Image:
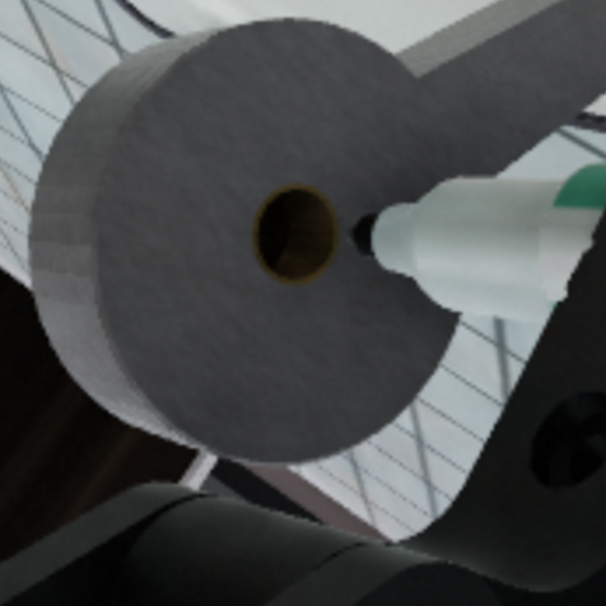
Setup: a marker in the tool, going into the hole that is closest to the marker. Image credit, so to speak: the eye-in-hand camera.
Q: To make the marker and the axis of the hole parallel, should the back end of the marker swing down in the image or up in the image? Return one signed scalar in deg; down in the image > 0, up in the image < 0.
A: -0.5
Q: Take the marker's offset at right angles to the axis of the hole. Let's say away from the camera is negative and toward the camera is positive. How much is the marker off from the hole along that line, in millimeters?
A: -6 mm
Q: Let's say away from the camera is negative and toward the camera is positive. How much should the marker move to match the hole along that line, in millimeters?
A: +6 mm
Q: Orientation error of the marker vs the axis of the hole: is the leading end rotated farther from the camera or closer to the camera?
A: closer
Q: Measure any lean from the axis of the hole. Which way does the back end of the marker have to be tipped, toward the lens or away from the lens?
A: Toward the lens
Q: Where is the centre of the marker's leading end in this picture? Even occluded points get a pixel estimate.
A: (353, 234)
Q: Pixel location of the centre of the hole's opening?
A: (296, 233)
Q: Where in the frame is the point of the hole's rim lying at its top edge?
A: (299, 189)
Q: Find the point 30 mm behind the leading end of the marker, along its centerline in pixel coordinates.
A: (562, 251)
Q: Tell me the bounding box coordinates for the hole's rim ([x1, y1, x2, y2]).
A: [257, 189, 334, 279]
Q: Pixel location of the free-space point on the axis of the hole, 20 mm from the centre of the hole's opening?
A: (391, 240)
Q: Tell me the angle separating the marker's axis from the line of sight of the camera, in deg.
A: 38.3°
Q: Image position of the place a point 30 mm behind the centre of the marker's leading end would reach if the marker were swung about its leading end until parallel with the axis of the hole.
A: (512, 245)
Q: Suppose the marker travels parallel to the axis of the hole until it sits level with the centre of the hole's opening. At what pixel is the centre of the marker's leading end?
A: (344, 233)
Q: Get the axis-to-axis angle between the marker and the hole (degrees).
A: 10.7°
